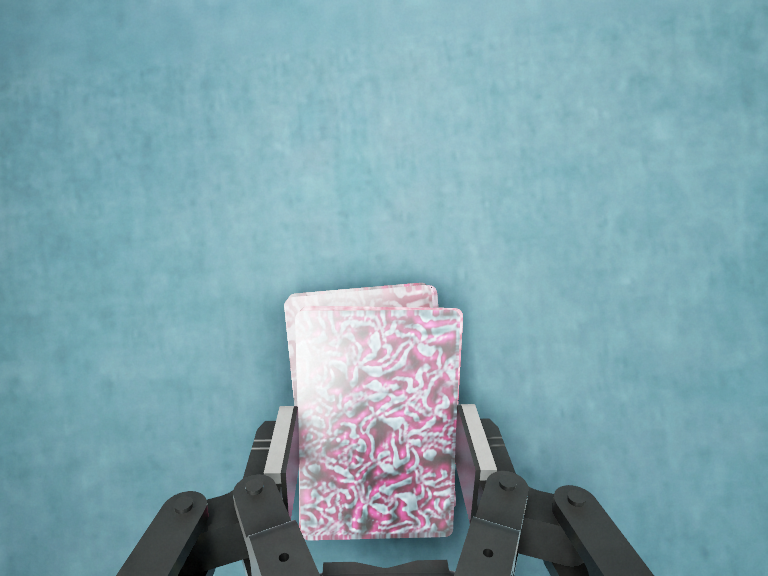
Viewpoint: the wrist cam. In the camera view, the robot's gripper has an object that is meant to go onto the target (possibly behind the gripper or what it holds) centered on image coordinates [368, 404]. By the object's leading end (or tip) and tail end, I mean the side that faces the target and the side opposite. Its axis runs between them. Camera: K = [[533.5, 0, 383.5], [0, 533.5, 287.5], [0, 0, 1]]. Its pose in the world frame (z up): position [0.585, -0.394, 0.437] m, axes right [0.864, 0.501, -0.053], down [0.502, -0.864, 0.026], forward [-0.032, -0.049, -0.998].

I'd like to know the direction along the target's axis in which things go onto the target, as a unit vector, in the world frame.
[0.00, 0.00, -1.00]
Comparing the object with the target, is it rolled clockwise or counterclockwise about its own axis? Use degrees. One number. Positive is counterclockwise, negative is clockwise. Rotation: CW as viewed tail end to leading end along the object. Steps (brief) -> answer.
Across its leading end, its midline runs from [298, 424] to [456, 424]
Matched to the target, that would run from [299, 432] to [456, 416]
So it's rolled about 7° clockwise
=> -7
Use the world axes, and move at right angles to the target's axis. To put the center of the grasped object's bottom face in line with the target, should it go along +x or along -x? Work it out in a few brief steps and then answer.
Move right ≈ -4.4 mm, along [0.87, 0.50, 0.00]
Move toward the bottom of the picture ≈ -4.3 mm, along [0.50, -0.87, 0.00]
x: -4.4 × 0.87 + -4.3 × 0.5 = -6.0 mm
=> -x
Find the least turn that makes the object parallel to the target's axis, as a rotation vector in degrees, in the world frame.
[-6, -10, 0]
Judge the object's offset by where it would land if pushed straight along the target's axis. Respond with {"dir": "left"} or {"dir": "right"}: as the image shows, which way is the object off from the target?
{"dir": "right"}
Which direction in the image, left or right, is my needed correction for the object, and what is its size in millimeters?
Left, 4.4 mm
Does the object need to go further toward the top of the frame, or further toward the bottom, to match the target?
Further toward the top
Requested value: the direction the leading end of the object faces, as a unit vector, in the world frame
[-0.17, 0.10, -0.98]
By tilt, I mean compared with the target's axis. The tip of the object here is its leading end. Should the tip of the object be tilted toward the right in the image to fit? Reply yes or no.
yes
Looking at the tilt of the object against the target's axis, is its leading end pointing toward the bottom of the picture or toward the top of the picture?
up
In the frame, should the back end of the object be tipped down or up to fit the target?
up
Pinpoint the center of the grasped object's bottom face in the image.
[378, 424]
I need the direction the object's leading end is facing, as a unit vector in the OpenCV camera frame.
[-0.04, -0.19, 0.98]
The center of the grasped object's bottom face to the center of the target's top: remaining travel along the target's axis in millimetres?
Can't tell exactly from nearly end-on: roughly 7 to 29 mm. A side view would settle it.
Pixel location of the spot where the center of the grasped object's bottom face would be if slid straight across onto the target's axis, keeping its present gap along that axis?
[366, 412]
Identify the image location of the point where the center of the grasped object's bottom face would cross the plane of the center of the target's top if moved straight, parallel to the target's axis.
[380, 415]
